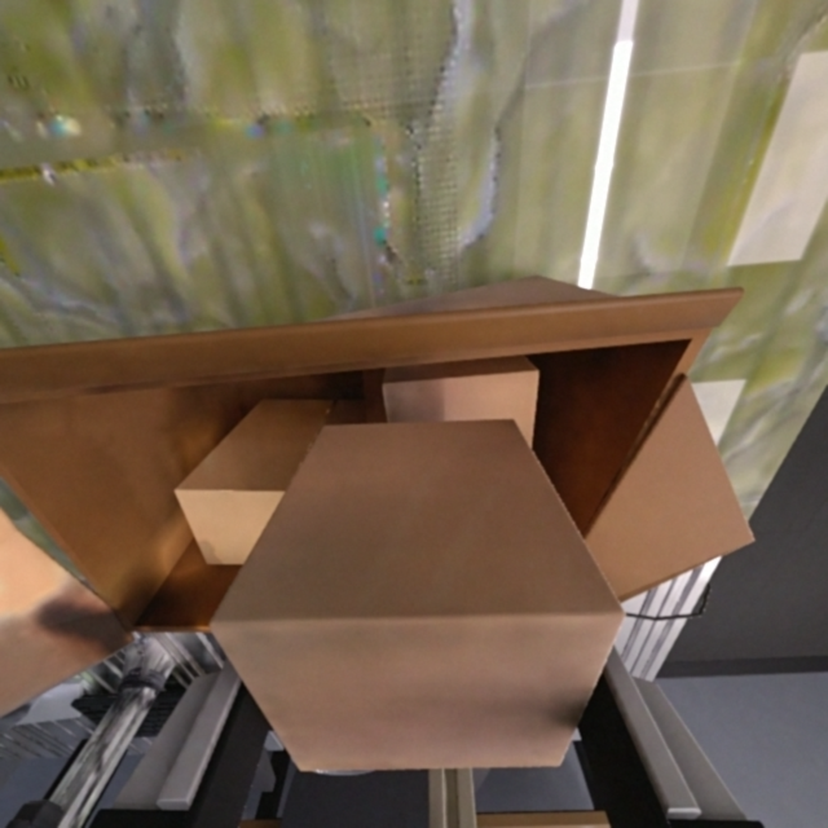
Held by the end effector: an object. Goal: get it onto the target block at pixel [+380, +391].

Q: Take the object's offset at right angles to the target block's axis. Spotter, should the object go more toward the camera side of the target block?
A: No
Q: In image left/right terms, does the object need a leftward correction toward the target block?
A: Yes
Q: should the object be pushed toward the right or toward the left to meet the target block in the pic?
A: toward the left
